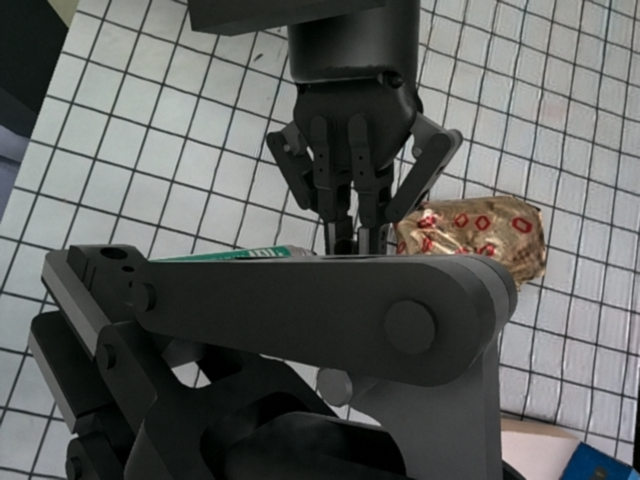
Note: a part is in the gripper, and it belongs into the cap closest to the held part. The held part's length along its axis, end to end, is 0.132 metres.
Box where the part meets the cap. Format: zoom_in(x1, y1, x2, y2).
zoom_in(270, 210, 370, 310)
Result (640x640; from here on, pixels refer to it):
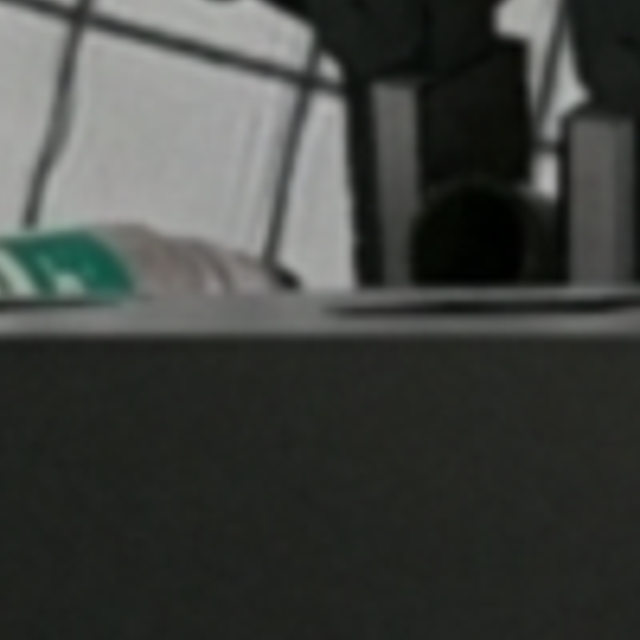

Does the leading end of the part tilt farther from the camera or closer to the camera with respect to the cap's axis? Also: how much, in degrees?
Unclear from this view: somewhere between 33 deg closer and 16 deg farther. I'd look again from closer, or from another side.

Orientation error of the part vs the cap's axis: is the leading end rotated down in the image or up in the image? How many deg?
Unclear from this view: probably between 52 deg up and 3 deg up. A closer look or another angle would help.

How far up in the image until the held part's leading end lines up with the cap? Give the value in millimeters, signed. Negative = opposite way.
6.9

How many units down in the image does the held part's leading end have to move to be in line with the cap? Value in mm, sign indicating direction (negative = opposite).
-6.9

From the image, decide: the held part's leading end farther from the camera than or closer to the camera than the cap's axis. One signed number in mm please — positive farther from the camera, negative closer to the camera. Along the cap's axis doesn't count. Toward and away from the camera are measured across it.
2.6

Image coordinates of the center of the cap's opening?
(470, 248)

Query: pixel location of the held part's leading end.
(298, 285)

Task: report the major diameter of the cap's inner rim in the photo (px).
126 px

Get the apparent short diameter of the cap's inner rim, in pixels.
109 px

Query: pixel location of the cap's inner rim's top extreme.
(482, 187)

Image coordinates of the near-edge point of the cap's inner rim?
(525, 259)

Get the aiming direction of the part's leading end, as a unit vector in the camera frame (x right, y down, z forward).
[0.51, -0.05, 0.86]

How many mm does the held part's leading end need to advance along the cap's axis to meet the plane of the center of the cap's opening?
27.1 mm

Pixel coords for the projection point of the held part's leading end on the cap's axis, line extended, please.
(334, 218)

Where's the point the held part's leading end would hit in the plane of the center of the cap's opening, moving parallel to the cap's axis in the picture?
(436, 309)
